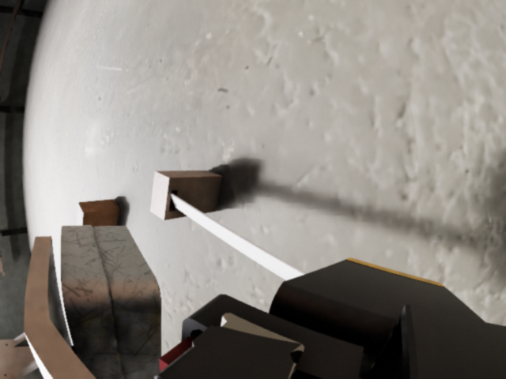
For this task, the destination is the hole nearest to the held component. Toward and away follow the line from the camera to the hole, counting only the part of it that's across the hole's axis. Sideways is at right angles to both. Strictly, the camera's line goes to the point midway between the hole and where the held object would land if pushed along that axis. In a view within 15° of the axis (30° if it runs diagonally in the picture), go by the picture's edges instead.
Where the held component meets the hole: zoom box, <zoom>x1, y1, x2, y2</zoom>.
<zoom>140, 150, 240, 250</zoom>
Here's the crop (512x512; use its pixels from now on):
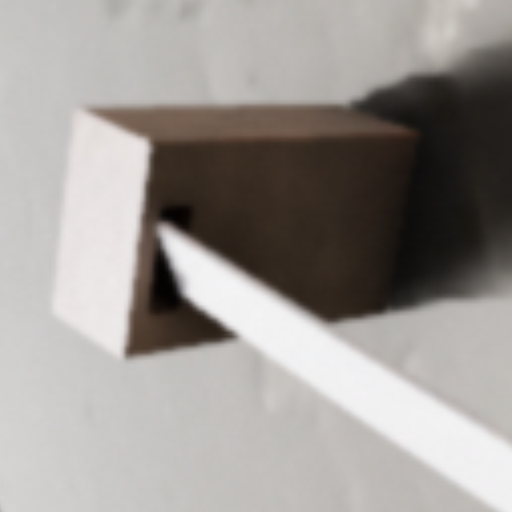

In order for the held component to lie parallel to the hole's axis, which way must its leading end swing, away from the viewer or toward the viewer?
Toward

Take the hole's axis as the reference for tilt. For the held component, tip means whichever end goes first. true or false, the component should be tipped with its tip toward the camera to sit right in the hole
true

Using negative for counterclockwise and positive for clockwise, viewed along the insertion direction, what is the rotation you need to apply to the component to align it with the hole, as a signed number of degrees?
+27.6°

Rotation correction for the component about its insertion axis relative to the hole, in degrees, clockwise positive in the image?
+27.6

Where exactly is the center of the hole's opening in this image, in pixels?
[170, 260]

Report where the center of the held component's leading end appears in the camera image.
[173, 258]

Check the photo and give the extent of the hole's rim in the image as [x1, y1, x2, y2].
[147, 205, 193, 315]

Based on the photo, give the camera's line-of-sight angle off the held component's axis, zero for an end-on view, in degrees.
33.0°

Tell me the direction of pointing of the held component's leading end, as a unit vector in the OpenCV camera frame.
[-0.68, -0.27, 0.68]

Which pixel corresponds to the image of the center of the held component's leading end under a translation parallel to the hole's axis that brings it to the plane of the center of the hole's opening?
[170, 256]

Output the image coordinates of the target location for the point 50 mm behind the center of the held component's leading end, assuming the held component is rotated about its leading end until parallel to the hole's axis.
[380, 369]
